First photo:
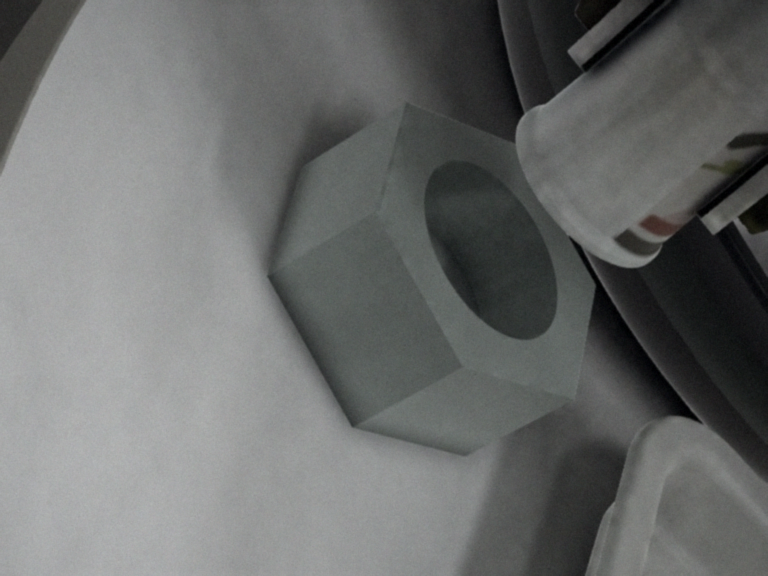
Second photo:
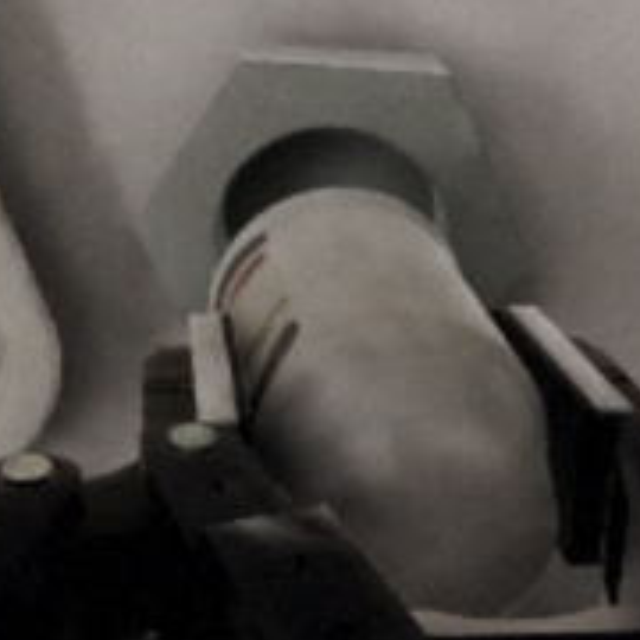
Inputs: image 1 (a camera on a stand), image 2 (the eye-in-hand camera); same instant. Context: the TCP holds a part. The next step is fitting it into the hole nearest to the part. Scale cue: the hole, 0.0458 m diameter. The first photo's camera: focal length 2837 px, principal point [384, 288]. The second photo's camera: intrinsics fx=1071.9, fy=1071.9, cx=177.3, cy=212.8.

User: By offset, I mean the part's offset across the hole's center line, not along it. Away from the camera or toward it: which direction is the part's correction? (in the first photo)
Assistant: Toward the camera.

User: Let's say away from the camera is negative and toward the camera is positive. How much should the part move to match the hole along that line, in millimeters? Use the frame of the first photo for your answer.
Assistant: +4.1 mm

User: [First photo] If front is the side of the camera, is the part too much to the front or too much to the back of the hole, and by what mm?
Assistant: Too much to the back, 4.1 mm.

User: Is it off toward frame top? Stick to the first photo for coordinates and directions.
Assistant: Yes

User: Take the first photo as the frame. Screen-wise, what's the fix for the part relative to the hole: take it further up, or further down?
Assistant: Take it further down on the screen.

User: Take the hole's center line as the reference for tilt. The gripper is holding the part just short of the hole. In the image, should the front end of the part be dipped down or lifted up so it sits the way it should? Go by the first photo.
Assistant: up

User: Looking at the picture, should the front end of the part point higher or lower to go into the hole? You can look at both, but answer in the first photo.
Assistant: higher

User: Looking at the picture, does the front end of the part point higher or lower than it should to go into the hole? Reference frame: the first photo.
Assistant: lower
